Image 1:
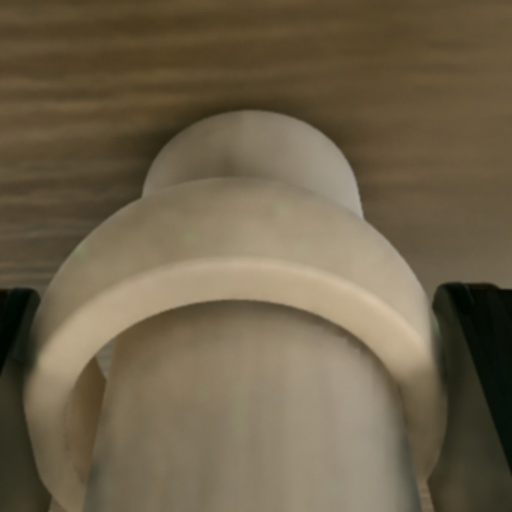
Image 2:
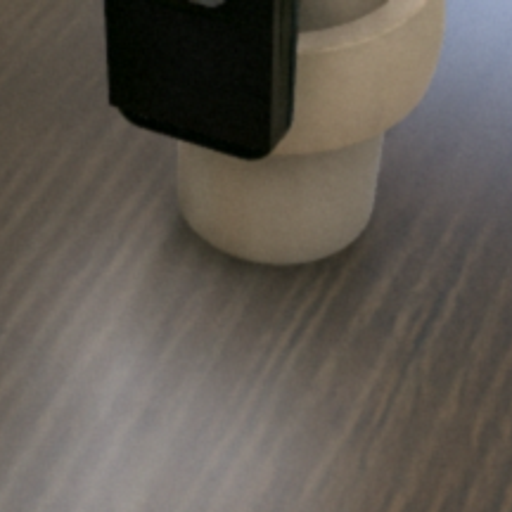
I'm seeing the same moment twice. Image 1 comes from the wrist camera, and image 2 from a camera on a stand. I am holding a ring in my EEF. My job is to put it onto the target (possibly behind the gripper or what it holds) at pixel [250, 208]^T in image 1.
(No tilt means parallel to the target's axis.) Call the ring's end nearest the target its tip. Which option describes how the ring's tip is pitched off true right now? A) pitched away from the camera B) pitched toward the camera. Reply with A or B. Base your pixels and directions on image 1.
A

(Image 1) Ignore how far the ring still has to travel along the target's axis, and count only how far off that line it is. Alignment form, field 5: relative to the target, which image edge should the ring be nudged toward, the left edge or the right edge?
Right edge

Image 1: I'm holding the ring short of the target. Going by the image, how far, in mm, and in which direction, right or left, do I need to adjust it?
1.7 mm, right

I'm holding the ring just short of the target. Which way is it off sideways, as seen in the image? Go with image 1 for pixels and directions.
Left.
